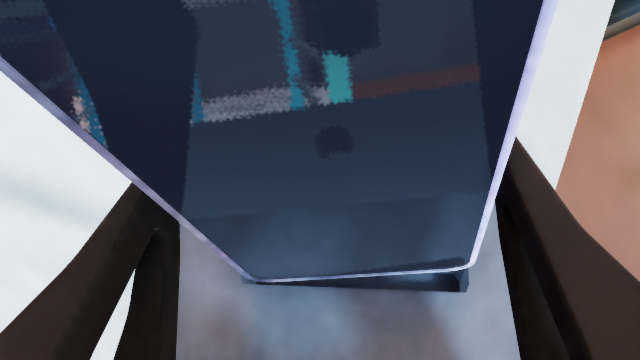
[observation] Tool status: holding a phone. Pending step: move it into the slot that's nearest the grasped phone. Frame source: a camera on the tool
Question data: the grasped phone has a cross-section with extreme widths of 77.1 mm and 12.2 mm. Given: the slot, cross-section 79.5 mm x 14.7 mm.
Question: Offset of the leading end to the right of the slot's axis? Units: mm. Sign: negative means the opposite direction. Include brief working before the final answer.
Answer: Leading end at (359, 261), slot at (352, 267)
Gap along the axis ≈ 4.6 mm
Pushed straight in, it lands at (359, 265)
Its miss has a component of 7.2 px right
Scale that way ≈ 2.85 px/mm
Offset = 7.2 / 2.85 = 2.5 mm
Final answer: 2.5
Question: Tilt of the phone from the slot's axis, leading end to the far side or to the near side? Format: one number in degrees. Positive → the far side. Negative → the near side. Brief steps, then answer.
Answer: If it were straight, the phone would be seen about 18° from end-on
It's seen about 15° from end-on
Its tail end leans 18 - 15 = 3° to the near side, so its leading end points to the far side
Final answer: 3
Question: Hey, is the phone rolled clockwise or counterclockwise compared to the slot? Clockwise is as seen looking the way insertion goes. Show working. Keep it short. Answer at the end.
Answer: Across its leading end, its midline runs from (264, 267) to (458, 254)
Matched to the slot, that would run from (264, 259) to (458, 263)
So it's rolled about 5° counterclockwise
Final answer: Counterclockwise
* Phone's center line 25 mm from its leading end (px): (351, 240)
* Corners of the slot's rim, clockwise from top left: (244, 244), (467, 251), (469, 292), (239, 283)
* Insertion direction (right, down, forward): [0.10, 0.43, 0.90]
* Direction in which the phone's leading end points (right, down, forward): [0.15, 0.37, 0.92]
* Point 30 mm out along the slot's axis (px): (348, 238)
